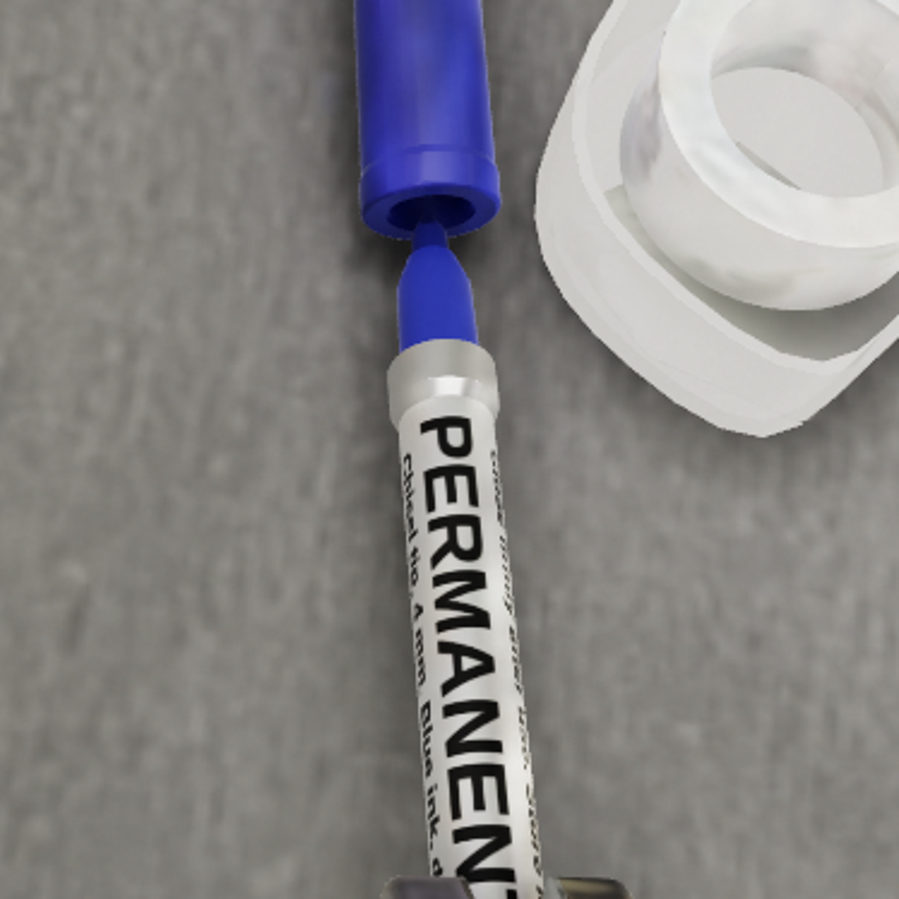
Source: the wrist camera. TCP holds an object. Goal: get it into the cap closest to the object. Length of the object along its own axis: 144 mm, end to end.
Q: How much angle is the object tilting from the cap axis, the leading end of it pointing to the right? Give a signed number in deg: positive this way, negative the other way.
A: -1.0

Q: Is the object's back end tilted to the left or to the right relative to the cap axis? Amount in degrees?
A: 1.0° right

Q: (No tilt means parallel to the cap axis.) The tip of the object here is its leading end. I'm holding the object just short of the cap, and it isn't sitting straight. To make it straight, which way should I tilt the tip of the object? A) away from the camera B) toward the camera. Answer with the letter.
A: B

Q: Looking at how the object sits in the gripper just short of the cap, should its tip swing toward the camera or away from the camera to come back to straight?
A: Its tip should swing 19.9° toward the camera.

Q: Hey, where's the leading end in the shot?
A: [427, 217]

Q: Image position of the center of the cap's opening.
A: [430, 214]

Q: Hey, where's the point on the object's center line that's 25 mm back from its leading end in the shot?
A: [442, 388]

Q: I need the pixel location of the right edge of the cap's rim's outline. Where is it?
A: [473, 210]

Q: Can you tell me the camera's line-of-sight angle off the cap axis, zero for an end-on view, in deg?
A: 66.2

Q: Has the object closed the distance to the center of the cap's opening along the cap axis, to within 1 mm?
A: yes

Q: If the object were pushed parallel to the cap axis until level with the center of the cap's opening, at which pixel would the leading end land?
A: [427, 213]

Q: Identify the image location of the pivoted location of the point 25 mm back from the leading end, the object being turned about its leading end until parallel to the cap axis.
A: [440, 426]
